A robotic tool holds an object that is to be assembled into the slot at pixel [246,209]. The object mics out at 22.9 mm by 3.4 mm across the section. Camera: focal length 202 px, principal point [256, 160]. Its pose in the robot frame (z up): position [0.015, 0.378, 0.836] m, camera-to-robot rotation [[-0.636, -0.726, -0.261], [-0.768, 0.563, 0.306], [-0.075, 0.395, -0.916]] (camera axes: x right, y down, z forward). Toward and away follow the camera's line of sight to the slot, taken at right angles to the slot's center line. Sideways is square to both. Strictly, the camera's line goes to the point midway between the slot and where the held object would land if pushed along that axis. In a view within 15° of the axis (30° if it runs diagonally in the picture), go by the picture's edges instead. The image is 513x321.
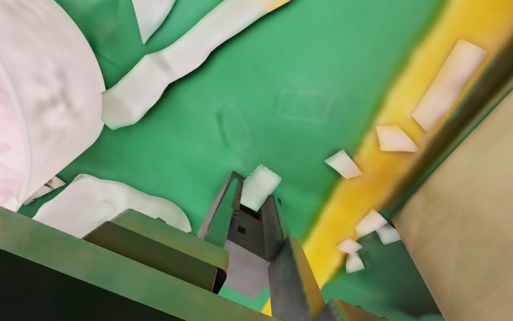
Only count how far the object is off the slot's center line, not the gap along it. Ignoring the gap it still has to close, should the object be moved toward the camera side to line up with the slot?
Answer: No
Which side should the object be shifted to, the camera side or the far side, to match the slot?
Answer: The far side, 10 mm.
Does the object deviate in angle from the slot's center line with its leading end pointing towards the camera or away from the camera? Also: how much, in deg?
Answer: 2.8 degrees away
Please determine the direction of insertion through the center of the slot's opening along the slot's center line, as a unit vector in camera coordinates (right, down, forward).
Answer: [-0.54, 0.76, 0.37]
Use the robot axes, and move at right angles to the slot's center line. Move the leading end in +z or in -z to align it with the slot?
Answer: -z
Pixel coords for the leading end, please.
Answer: [243, 203]
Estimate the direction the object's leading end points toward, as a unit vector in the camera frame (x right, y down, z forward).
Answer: [-0.57, 0.71, 0.42]
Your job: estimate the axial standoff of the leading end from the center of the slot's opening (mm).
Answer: 9
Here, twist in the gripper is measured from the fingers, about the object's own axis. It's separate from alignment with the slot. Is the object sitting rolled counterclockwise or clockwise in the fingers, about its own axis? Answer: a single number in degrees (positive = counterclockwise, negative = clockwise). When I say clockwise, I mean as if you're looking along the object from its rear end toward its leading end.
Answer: 6.5
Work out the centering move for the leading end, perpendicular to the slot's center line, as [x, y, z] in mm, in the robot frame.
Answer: [-6.4, -2.0, -8.9]
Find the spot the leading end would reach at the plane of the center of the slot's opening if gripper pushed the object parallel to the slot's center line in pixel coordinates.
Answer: [237, 212]
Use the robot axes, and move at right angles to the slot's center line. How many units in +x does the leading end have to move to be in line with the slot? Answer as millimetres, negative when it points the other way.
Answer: -6
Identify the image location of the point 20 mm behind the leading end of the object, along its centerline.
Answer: [259, 185]
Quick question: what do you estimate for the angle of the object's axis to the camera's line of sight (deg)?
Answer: 53.7
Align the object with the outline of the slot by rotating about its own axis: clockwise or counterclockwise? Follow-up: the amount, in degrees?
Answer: 7.1 degrees clockwise
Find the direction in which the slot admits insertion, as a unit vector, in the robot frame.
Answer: [-0.30, 0.95, 0.00]
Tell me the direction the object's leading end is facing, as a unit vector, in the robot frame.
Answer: [-0.26, 0.96, -0.06]
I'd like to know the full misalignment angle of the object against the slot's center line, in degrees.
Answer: 4.3
